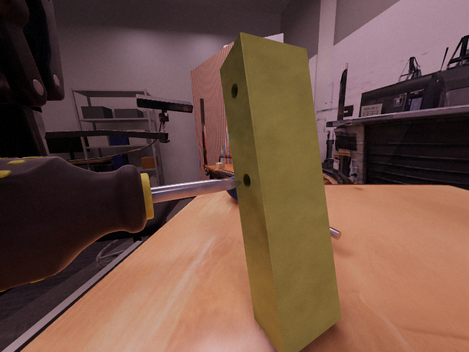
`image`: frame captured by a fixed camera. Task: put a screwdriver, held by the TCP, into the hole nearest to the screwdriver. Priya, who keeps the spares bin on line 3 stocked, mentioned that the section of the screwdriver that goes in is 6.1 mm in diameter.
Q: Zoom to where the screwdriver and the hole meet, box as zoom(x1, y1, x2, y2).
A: zoom(170, 120, 270, 220)
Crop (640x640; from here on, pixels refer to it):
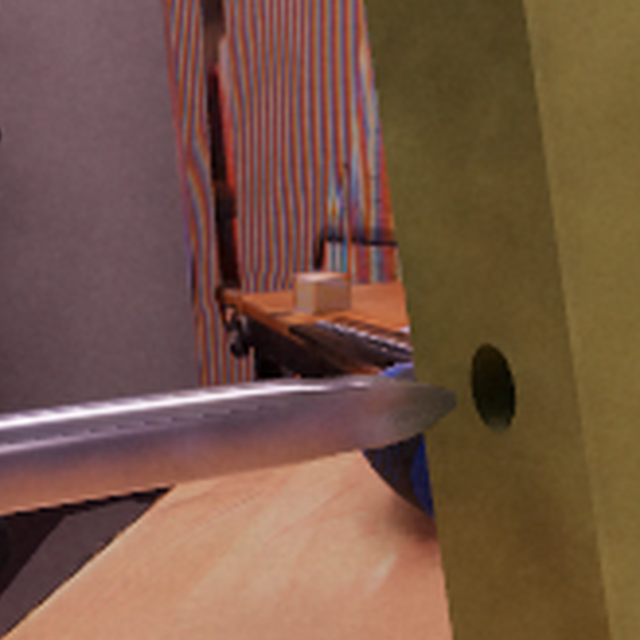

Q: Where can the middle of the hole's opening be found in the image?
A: [492, 388]

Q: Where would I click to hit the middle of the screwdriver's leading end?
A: [452, 398]

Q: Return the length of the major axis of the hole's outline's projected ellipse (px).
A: 90

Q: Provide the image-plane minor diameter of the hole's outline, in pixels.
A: 43

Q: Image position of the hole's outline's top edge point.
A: [484, 343]

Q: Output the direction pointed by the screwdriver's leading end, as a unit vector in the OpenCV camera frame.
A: [0.87, -0.11, 0.48]

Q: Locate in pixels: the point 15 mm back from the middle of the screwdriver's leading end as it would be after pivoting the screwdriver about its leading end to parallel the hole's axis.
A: [261, 430]

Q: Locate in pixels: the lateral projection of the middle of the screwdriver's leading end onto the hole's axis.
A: [453, 395]

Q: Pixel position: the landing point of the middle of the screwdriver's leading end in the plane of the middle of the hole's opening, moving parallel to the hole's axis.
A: [491, 391]

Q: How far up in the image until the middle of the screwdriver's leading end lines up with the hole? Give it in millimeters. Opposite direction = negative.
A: 0.2

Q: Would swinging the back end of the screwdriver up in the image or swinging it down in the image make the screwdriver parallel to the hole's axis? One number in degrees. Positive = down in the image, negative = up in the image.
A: 1

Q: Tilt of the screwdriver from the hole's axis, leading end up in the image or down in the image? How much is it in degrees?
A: 1° down

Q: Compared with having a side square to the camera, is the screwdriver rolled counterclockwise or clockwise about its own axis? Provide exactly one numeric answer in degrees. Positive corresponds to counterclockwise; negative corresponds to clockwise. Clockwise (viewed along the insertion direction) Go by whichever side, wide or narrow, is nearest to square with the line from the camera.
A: -12

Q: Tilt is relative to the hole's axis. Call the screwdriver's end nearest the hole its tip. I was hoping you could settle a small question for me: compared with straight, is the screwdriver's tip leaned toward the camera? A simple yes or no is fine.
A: No

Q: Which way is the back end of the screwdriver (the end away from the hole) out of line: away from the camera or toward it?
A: Toward it
